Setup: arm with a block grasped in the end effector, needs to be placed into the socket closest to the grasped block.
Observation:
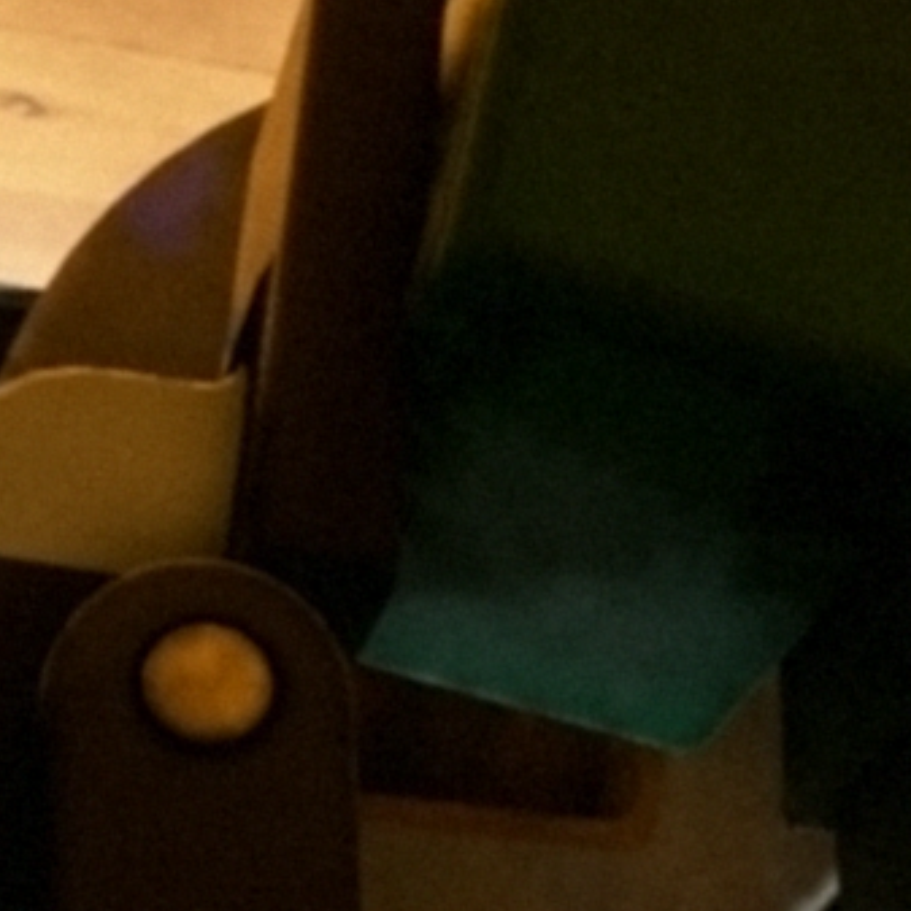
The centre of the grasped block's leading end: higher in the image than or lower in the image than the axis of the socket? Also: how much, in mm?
higher, 0.2 mm

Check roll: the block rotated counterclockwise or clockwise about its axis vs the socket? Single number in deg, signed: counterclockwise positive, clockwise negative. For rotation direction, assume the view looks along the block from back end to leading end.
-6

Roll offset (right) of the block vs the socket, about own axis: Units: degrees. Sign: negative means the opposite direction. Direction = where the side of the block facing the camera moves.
-6

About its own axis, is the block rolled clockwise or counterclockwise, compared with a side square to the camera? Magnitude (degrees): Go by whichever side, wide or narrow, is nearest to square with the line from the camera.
counterclockwise, 16°

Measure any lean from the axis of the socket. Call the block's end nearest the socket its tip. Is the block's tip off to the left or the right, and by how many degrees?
The left, 12°

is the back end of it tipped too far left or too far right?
right

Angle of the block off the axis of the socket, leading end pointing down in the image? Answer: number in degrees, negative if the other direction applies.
21

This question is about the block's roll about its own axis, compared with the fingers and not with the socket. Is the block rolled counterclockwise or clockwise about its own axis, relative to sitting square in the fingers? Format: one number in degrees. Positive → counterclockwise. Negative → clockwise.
-7

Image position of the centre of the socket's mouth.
(483, 523)

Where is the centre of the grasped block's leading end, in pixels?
(536, 427)

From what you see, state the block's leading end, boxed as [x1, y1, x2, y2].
[260, 129, 757, 769]

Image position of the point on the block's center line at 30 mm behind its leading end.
(721, 114)

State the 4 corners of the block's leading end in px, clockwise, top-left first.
(395, 129), (757, 252), (699, 769), (260, 646)

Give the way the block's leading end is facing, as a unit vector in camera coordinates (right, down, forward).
[-0.36, 0.55, 0.75]

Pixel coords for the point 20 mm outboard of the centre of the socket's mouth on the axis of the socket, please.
(508, 475)

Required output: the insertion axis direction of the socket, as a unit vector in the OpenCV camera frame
[-0.17, 0.24, 0.95]

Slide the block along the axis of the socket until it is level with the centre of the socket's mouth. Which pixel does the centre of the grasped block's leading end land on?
(486, 521)

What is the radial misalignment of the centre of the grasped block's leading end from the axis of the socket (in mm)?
0.3 mm
